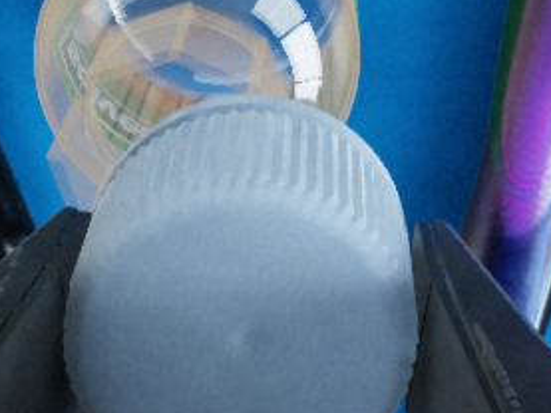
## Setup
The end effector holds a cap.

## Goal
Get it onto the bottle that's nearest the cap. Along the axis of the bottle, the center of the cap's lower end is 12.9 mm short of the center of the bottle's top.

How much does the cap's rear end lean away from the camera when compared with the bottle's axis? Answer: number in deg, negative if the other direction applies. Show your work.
If it were straight, the cap would be seen about 24° from end-on
It's seen about 24° from end-on
Its rear end leans 24 - 24 = 0°
Answer: 0
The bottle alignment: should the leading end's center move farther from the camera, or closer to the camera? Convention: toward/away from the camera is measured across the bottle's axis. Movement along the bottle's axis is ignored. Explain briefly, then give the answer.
Leading end at (250, 242), bottle at (167, 164)
Gap along the axis ≈ 12.9 mm
Pushed straight on, it lands at (256, 194)
Its miss has a component of 14.0 px farther from the camera
Scale that way ≈ 8.54 px/mm
Offset = 14.0 / 8.54 = 1.6 mm
Answer: Closer
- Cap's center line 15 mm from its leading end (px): (243, 308)
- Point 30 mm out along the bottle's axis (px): (134, 282)
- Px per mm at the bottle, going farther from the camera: 8.6
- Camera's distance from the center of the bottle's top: 16.5 cm
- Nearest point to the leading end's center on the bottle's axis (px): (155, 209)
